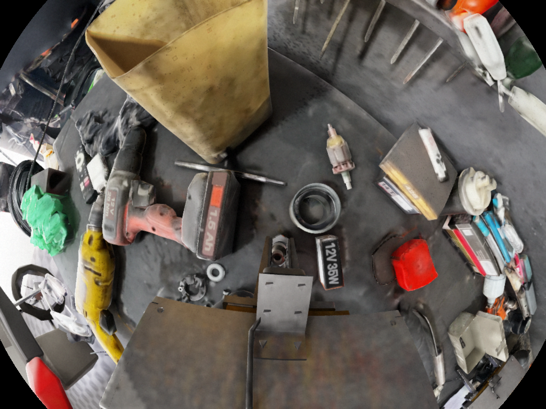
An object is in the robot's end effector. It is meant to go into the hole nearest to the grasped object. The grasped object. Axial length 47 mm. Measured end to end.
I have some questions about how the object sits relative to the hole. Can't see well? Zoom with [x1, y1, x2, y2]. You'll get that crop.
[230, 190, 330, 290]
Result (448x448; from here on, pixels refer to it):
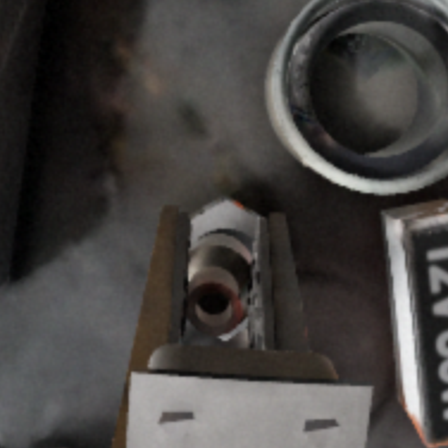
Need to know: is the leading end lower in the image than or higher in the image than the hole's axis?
Higher
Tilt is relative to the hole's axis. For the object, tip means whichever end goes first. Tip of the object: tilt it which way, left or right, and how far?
2° to the left
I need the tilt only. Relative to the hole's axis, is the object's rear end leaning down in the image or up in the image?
Down
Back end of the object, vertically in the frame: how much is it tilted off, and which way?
5°, down
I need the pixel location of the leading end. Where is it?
(218, 268)
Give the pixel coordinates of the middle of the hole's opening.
(226, 270)
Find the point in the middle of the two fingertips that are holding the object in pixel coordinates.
(219, 252)
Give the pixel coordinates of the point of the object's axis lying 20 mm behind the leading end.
(216, 284)
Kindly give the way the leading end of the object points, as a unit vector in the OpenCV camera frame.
[0.05, 0.01, 1.00]
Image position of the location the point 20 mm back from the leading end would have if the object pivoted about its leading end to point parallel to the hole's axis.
(218, 277)
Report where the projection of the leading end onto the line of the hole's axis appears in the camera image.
(226, 274)
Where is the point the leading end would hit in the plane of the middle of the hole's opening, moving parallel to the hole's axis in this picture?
(217, 264)
